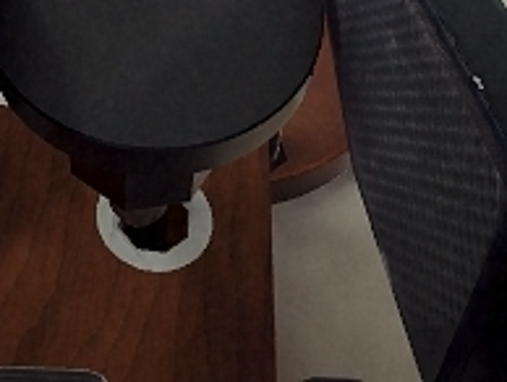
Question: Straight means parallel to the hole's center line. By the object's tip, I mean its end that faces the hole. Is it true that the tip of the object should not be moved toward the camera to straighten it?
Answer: No

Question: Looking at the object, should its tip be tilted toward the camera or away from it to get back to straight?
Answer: toward

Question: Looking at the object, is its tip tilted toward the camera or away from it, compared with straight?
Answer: away

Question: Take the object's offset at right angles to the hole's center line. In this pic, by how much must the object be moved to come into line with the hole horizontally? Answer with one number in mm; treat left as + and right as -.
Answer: -3 mm

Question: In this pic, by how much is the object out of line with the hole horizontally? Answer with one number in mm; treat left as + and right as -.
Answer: +3 mm

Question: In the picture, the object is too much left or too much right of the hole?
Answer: Too much left

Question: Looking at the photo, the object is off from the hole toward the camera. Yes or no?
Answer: Yes
